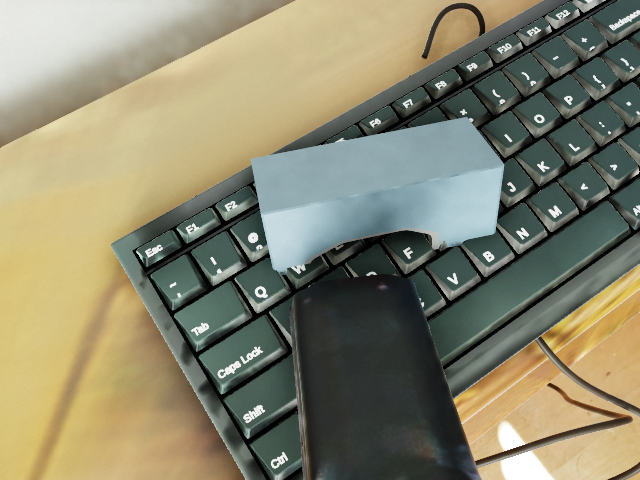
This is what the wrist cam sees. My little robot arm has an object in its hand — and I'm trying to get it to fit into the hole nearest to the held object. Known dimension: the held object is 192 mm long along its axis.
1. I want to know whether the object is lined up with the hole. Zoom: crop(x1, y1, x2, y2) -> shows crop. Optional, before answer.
crop(170, 140, 510, 480)
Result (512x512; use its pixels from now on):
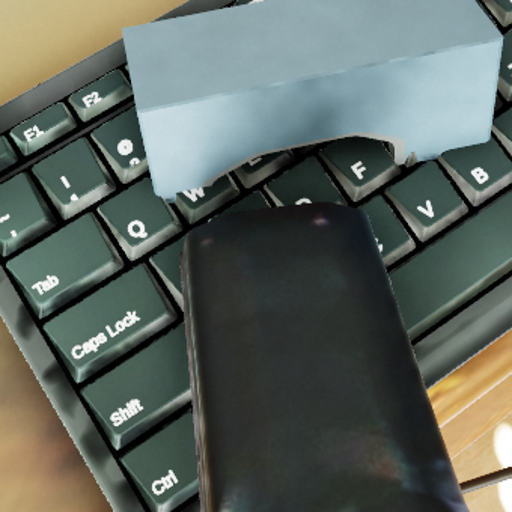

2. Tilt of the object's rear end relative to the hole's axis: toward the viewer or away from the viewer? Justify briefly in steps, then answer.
If it were straight, the object would be seen about 47° from end-on
It's seen about 42° from end-on
Its rear end leans 47 - 42 = 5° toward the viewer, so its leading end points away from the viewer
Answer: Toward
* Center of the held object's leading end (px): (271, 221)
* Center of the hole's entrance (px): (299, 171)
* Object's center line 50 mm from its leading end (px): (298, 369)
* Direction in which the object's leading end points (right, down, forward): [-0.08, -0.59, 0.80]
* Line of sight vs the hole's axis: 45°
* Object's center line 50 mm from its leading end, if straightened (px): (321, 377)
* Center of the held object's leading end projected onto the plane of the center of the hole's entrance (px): (258, 181)
